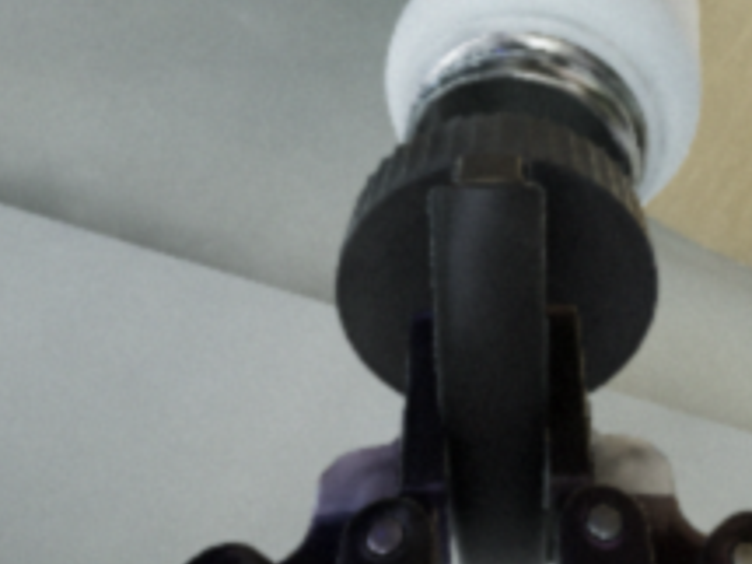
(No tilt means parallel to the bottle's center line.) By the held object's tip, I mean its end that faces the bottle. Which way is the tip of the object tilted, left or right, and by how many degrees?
Left, 9 degrees
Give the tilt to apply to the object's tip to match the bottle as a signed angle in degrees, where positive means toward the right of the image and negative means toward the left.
+9°
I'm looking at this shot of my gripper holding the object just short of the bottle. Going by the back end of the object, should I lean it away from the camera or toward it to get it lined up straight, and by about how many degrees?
Away from the camera, 10°
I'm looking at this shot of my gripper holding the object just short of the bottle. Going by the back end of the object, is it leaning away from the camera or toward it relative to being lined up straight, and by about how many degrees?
Toward the camera, 10°
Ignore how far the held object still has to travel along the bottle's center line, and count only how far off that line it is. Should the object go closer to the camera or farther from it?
Closer
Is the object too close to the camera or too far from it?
Too far
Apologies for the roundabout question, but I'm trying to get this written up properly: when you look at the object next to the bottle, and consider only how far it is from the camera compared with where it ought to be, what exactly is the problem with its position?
It's too far from the camera
